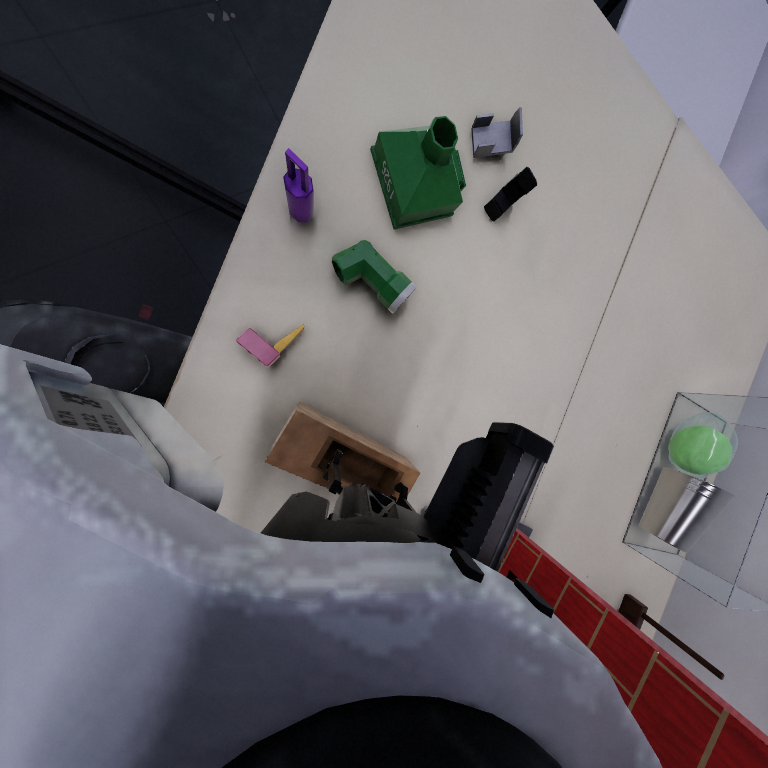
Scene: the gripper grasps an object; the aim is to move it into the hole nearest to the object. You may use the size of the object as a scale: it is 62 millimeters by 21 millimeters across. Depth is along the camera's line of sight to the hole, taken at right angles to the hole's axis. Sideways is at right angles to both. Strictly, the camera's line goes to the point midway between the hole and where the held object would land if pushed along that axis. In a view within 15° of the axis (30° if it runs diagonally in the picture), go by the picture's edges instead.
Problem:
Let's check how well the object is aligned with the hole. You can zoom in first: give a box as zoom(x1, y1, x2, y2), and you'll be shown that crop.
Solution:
zoom(300, 380, 450, 530)
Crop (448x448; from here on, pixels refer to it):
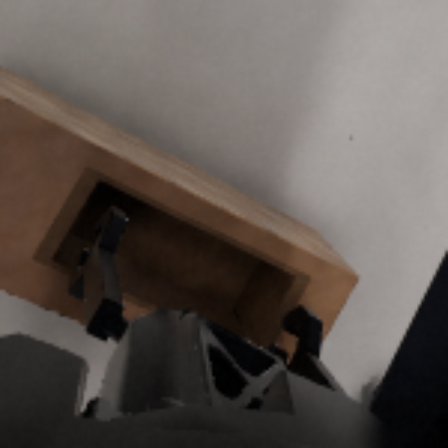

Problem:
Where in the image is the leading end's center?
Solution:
[191, 288]

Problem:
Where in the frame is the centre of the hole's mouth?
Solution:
[180, 268]

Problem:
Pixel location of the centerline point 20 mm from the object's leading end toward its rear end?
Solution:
[204, 316]

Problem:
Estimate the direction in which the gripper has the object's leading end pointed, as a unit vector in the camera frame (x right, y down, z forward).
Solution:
[-0.24, 0.05, 0.97]

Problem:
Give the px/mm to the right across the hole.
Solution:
3.8

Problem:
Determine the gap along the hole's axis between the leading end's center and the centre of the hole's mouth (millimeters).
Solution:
5.9 mm

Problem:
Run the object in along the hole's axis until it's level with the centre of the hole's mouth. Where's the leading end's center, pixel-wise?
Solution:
[186, 278]

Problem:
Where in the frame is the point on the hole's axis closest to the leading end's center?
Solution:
[184, 278]

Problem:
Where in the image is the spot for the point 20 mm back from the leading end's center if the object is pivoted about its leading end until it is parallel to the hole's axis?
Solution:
[208, 328]

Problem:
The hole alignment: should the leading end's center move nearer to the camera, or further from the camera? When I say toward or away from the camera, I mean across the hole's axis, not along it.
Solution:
nearer

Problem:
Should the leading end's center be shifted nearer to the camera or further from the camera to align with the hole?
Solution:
nearer

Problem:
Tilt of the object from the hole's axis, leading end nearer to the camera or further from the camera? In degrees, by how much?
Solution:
further, 9 degrees
